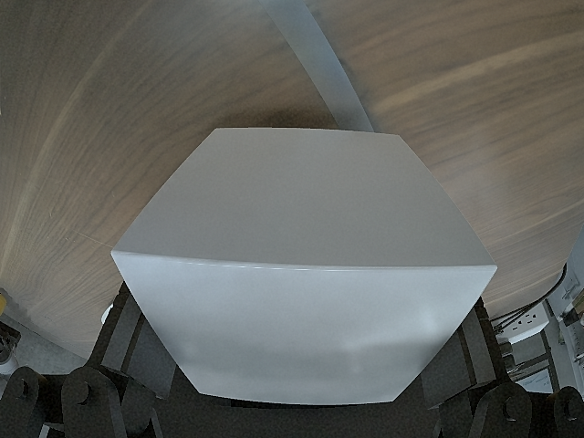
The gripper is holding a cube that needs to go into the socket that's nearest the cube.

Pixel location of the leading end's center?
(299, 324)
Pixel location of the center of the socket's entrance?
(296, 330)
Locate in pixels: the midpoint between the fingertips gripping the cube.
(302, 274)
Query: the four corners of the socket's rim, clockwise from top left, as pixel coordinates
(228, 265), (363, 263), (384, 402), (210, 404)
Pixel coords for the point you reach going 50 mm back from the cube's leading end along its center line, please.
(305, 220)
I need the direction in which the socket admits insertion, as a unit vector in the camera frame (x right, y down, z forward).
[0.01, 0.69, 0.73]
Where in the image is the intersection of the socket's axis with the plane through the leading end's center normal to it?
(296, 323)
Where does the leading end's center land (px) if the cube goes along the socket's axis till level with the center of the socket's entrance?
(299, 331)
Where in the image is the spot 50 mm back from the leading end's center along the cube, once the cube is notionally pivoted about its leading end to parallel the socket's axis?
(301, 247)
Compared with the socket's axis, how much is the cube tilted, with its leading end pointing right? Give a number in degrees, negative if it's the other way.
-1
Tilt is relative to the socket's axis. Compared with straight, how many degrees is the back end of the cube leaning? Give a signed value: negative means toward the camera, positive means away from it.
+11°
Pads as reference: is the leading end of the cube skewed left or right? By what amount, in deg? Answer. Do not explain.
0 degrees
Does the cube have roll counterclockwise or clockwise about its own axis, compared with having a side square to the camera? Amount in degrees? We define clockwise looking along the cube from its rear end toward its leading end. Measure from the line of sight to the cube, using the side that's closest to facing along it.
counterclockwise, 1 degree
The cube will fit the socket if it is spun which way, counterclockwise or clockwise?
counterclockwise
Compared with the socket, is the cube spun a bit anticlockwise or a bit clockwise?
clockwise
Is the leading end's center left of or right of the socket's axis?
right
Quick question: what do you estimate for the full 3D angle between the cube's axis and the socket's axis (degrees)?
11 degrees
